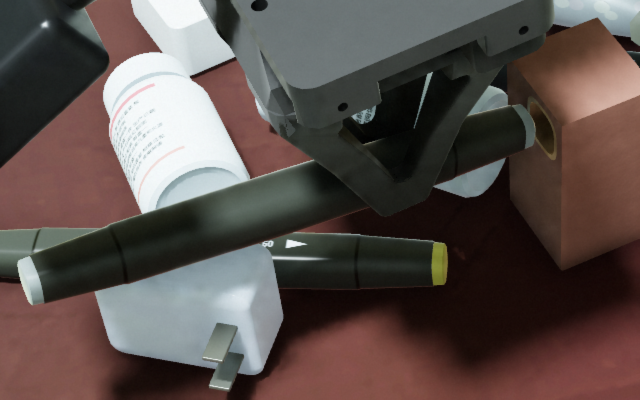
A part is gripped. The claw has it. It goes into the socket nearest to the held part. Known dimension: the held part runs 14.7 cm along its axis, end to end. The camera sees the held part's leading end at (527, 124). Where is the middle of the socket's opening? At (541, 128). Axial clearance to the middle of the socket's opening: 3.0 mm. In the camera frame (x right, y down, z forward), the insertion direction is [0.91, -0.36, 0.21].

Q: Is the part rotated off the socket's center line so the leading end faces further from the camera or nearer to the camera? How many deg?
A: Further, 3 degrees
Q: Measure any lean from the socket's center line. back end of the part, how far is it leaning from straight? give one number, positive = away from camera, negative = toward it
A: -3°
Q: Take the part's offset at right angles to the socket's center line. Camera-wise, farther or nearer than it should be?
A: Farther
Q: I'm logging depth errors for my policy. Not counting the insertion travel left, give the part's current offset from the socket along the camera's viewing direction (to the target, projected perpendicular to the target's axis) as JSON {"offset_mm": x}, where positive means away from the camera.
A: {"offset_mm": 1.9}
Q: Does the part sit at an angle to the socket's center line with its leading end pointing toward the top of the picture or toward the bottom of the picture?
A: Down
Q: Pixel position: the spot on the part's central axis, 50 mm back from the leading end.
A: (364, 175)
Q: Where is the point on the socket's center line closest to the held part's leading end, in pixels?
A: (532, 132)
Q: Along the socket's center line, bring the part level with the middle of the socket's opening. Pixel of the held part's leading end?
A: (536, 120)
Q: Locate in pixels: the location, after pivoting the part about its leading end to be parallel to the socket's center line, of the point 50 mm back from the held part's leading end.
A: (366, 188)
